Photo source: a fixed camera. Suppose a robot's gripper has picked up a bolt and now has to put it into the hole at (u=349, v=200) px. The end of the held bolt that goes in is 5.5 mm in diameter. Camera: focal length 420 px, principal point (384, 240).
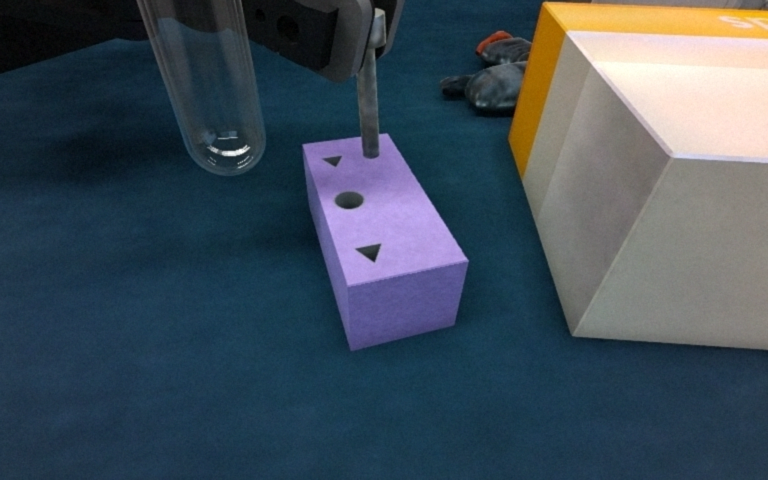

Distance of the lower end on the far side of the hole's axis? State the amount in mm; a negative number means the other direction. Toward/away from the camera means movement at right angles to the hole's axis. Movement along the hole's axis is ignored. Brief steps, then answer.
Lower end at (371, 155), hole at (349, 200)
Gap along the axis ≈ 14.0 mm
Pushed straight in, it lands at (371, 190)
Its miss has a component of 9.6 px farther from the camera
Scale that way ≈ 1.75 px/mm
Offset = 9.6 / 1.75 = 5.5 mm
Answer: 5.5

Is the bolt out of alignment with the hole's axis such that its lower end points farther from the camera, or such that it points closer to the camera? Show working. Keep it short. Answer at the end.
If it were straight, the bolt would be seen about 59° from end-on
It's seen about 61° from end-on
Its tail end leans 61 - 59 = 2° farther from the camera, so its lower end points closer to the camera
Answer: Closer

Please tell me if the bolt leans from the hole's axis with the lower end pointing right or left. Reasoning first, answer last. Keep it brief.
Lower end at (371, 155)
20 mm back along its center line: (367, 94)
If it were straight, that would be at (371, 95)
The difference has a component of 4.0 px left
At about 3.41 px/mm, that's 4.0 / 3.41 = 1.2 mm
Its tail end leans asin(1.2 / 20) = 3° that way, so its lower end points right
Answer: Right

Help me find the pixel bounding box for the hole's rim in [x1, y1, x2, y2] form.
[335, 191, 363, 208]

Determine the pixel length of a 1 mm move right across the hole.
3.0

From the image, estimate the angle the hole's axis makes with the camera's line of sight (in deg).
53

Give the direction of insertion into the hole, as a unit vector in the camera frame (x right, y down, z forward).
[-0.02, 0.74, 0.68]

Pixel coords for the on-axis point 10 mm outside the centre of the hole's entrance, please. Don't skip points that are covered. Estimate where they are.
(348, 175)

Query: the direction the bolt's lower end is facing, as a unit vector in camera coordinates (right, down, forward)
[0.04, 0.76, 0.65]

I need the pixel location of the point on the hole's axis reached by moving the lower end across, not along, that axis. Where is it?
(347, 164)

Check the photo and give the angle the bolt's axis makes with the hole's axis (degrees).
4
